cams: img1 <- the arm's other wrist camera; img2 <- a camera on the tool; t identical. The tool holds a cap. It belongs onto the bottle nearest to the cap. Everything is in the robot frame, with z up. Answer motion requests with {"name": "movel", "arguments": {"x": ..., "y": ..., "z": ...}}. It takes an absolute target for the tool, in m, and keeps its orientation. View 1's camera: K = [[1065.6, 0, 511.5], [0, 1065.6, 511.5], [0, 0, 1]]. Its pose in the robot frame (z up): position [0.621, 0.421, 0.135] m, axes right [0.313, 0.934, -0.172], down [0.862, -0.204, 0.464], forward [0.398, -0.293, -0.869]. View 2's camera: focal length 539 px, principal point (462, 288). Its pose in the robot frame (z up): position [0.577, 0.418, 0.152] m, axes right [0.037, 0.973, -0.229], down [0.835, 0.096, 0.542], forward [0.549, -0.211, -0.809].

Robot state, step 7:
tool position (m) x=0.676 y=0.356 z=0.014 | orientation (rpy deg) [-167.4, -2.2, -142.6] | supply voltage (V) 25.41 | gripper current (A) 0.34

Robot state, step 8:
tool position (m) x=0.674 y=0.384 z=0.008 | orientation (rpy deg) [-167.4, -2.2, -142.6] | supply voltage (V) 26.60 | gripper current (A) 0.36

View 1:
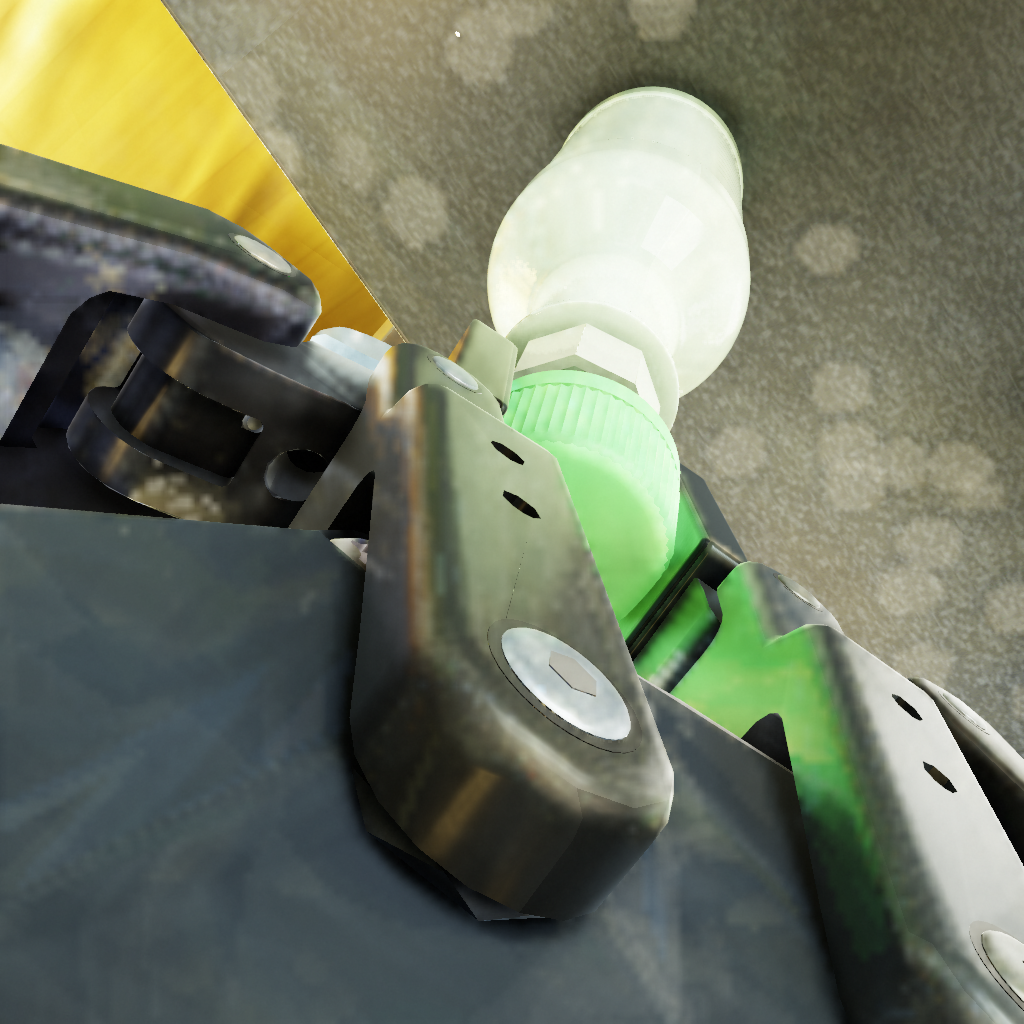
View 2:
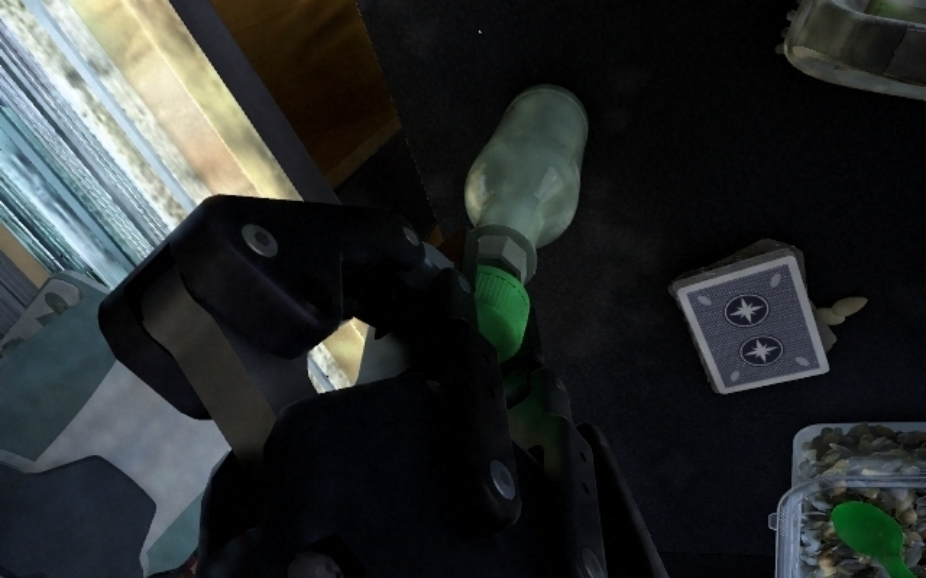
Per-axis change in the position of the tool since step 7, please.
x=-0.002 y=0.028 z=-0.006

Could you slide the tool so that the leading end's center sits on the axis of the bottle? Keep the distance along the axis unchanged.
{"name": "movel", "arguments": {"x": 0.674, "y": 0.383, "z": 0.008}}

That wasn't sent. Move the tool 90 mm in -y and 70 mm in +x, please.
{"name": "movel", "arguments": {"x": 0.744, "y": 0.294, "z": 0.008}}
